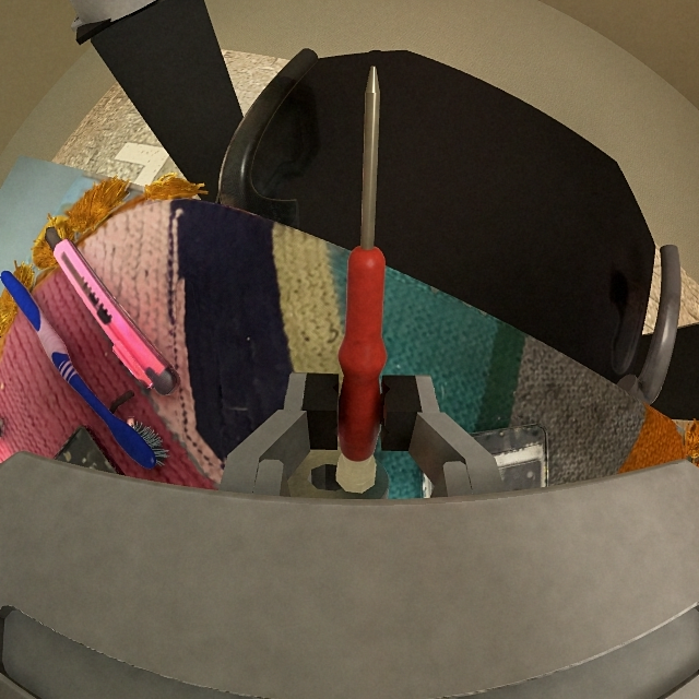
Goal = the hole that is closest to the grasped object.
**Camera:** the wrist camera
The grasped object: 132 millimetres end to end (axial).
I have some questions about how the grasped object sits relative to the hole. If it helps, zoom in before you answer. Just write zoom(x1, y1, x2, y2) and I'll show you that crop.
zoom(240, 300, 450, 510)
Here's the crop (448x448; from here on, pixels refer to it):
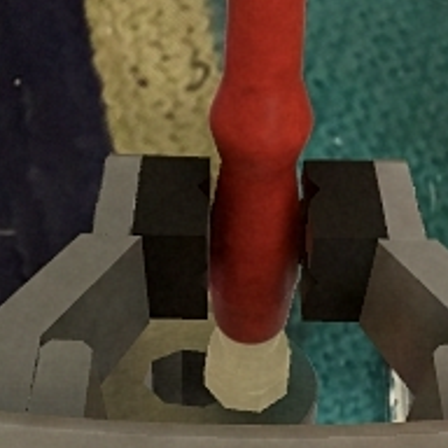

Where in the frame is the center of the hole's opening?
(192, 377)

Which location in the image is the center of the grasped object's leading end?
(247, 377)

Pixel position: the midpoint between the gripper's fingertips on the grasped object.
(255, 184)

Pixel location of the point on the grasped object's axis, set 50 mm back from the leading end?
(257, 176)

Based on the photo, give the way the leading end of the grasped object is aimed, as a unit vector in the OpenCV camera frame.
[-0.02, 0.81, 0.59]

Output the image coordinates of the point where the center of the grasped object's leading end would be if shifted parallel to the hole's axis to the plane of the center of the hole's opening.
(246, 398)

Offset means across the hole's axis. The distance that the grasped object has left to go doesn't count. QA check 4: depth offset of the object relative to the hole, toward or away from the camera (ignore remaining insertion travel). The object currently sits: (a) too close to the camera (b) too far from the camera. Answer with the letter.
a

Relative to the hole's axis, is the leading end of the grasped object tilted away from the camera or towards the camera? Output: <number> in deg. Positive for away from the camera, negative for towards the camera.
19
